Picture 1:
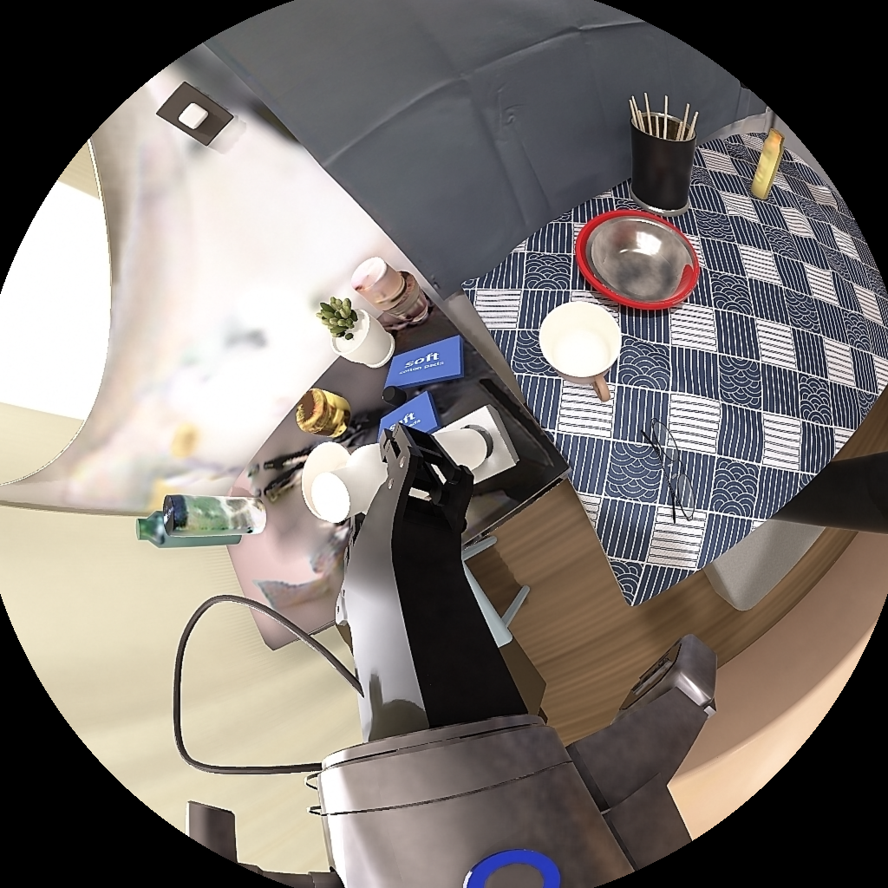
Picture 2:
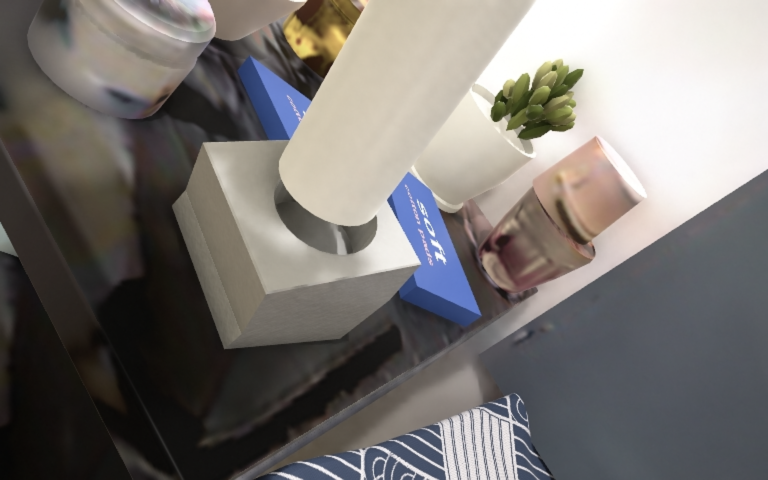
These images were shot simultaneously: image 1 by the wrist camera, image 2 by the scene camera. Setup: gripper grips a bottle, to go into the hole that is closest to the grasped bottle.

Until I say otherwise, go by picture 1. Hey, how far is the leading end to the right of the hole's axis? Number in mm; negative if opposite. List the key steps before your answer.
Leading end at (467, 448), hole at (472, 444)
Gap along the axis ≈ 9.0 mm
Pushed straight in, it lands at (468, 447)
Its miss has a component of 4.0 px to the left
Scale that way ≈ 0.93 px/mm
Offset = 4.0 / 0.93 = 4.3 mm
=> -4.3

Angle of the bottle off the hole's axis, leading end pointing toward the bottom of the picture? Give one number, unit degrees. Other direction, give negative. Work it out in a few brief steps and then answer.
Leading end at (467, 448)
50 mm back along its center line: (449, 455)
If it were straight, that would be at (454, 459)
The difference has a component of 3.3 px toward the top of the picture
At about 1.11 px/mm, that's 3.3 / 1.11 = 3.0 mm
Its tail end leans asin(3.0 / 50) = 3° that way, so its leading end points toward the bottom of the picture
=> 3

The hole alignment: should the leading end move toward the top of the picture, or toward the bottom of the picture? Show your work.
Leading end at (467, 448), hole at (472, 444)
Gap along the axis ≈ 9.0 mm
Pushed straight in, it lands at (468, 447)
Its miss has a component of 2.7 px toward the bottom of the picture
Scale that way ≈ 0.94 px/mm
Offset = 2.7 / 0.94 = 2.9 mm
=> up
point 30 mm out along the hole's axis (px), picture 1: (466, 450)
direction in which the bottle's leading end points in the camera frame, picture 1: [0.37, -0.10, 0.92]
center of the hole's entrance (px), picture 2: (327, 208)
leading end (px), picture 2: (330, 183)
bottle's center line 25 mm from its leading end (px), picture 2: (361, 136)
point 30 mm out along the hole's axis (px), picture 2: (359, 157)
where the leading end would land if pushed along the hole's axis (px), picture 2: (321, 198)
